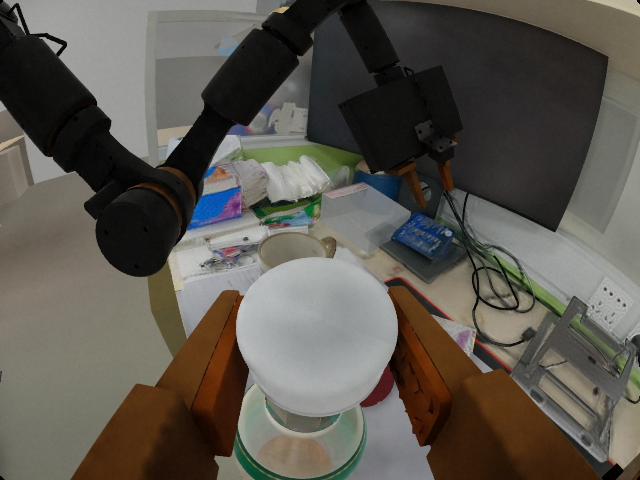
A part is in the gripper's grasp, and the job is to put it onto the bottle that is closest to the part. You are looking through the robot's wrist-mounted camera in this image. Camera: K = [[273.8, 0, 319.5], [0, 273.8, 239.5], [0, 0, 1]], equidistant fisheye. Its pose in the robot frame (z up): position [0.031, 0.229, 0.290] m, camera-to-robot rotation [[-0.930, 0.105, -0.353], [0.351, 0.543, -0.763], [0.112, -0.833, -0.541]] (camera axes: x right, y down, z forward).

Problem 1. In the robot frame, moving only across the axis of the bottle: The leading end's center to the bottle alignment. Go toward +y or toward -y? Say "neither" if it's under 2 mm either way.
-y
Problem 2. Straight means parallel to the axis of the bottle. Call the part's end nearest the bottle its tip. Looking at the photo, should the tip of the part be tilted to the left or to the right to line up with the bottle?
To the left.
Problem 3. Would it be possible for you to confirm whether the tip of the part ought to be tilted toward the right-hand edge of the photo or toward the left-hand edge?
It ought to be tilted toward the left-hand edge.
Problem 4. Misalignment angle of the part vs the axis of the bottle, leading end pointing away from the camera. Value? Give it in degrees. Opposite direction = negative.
12
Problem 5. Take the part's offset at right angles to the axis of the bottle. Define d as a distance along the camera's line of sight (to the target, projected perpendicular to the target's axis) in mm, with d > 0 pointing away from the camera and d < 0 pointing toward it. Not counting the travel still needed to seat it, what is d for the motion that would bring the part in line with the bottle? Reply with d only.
4
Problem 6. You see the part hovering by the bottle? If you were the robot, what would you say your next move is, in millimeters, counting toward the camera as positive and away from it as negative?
-4 mm
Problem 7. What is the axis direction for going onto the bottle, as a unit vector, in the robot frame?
[0.00, 0.00, -1.00]
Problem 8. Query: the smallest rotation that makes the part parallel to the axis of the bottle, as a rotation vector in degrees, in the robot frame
[8, -9, 0]
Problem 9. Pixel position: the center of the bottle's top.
[306, 385]
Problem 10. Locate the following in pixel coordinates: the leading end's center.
[316, 350]
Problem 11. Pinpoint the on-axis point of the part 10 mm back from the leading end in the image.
[316, 330]
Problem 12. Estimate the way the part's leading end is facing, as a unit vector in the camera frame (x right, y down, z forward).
[-0.02, 0.72, 0.69]
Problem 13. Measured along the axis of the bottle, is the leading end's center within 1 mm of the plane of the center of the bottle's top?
no
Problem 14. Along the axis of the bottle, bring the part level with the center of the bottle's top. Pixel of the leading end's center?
[307, 397]
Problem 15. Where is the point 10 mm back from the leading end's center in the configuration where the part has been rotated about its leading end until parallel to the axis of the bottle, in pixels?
[321, 322]
